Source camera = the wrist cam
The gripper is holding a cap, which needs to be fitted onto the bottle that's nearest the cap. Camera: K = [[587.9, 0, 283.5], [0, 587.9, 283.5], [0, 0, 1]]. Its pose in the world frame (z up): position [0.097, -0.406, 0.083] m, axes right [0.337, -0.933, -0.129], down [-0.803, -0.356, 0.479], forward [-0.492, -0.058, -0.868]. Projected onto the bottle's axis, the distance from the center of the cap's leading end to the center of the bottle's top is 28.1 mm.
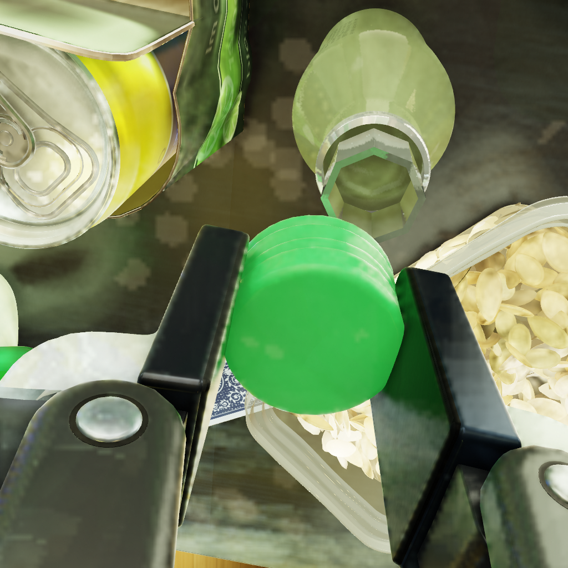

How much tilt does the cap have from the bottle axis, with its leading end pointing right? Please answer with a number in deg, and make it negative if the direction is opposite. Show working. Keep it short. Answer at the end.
Leading end at (312, 284)
10 mm back along its center line: (312, 317)
If it were straight, that would be at (307, 316)
The difference has a component of 5.7 px right
At about 6.73 px/mm, that's 5.7 / 6.73 = 0.8 mm
Its back end leans asin(0.8 / 10) = 5° that way, so its leading end points left
So: -5
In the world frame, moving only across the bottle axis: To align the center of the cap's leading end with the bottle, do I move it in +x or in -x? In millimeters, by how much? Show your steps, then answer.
Move right ≈ 9.2 mm, along [0.31, -0.95, 0.00]
Move away from the camera ≈ -5.1 mm, along [-0.95, -0.31, 0.00]
x: 9.2 × 0.31 + -5.1 × -0.95 = 7.7 mm
So: +x, 7.7 mm
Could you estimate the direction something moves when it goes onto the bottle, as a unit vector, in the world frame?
[0.00, 0.00, -1.00]
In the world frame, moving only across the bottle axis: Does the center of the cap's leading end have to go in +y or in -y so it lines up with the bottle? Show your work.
Move right ≈ 9.2 mm, along [0.31, -0.95, 0.00]
Move away from the camera ≈ -5.1 mm, along [-0.95, -0.31, 0.00]
y: 9.2 × -0.95 + -5.1 × -0.31 = -7.2 mm
So: -y
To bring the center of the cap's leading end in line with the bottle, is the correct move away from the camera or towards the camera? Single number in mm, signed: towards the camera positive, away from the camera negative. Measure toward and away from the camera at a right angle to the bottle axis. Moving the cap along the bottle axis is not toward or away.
5.1
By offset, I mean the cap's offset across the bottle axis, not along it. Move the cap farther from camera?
No
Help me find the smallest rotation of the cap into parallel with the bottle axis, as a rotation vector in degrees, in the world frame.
[-5, -1, 0]
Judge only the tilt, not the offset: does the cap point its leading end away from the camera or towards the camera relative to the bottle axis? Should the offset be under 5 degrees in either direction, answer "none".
none
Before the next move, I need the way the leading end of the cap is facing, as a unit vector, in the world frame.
[-0.02, 0.08, -1.00]
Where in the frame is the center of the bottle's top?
(372, 198)
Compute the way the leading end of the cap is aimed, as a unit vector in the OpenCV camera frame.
[0.05, -0.49, 0.87]
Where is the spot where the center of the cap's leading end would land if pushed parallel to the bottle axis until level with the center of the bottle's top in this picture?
(324, 218)
